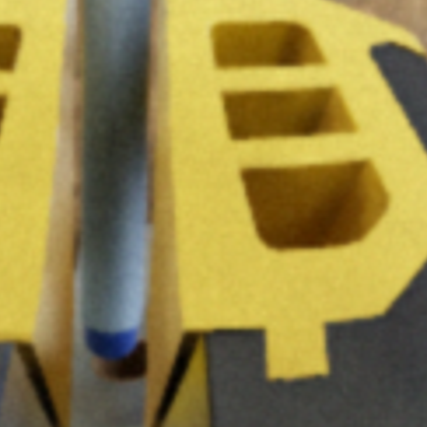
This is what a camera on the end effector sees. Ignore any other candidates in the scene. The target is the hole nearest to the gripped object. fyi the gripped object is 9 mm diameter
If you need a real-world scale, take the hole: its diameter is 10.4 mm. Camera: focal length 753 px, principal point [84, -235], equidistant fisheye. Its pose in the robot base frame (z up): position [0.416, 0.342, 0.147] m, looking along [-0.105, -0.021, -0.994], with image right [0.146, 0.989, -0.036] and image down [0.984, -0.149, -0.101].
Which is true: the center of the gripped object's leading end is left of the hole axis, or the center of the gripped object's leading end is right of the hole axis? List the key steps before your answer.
Leading end at [110, 348], hole at [129, 359]
Gap along the axis ≈ 2.3 mm
Pushed straight in, it lands at [112, 358]
Its miss has a component of 15.9 px left
Scale that way ≈ 6.46 px/mm
Offset = 15.9 / 6.46 = 2.5 mm
Final answer: Left

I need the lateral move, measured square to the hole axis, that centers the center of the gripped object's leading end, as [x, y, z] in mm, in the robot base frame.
[0.0, 2.6, 0.8]

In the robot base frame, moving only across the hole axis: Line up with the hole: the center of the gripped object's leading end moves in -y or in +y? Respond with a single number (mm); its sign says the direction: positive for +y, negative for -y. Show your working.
Move right ≈ 2.5 mm, along [-0.01, 0.99, -0.11]
Move away from the camera ≈ -1.1 mm, along [0.00, -0.11, -0.99]
y: 2.5 × 0.99 + -1.1 × -0.11 = 2.6 mm
Final answer: 2.6

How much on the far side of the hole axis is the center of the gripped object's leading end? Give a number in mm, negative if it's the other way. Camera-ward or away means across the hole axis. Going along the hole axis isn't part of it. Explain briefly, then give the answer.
Leading end at [110, 348], hole at [129, 359]
Gap along the axis ≈ 2.3 mm
Pushed straight in, it lands at [112, 358]
Its miss has a component of 4.1 px away from the camera
Scale that way ≈ 3.67 px/mm
Offset = 4.1 / 3.67 = 1.1 mm
Final answer: 1.1

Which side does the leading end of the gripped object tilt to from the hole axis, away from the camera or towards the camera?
Away

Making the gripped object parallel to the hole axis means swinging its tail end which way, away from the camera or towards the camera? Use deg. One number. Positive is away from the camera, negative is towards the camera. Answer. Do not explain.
3

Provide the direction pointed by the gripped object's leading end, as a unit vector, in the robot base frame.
[0.99, -0.15, -0.03]

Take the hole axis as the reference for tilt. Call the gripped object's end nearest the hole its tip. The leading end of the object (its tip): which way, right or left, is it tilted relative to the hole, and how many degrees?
Left, 9°

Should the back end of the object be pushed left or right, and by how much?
Left, 9°
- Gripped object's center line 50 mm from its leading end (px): [116, 63]
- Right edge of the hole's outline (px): [162, 353]
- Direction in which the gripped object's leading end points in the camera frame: [0.00, 1.00, -0.07]
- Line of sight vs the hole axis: 51 degrees
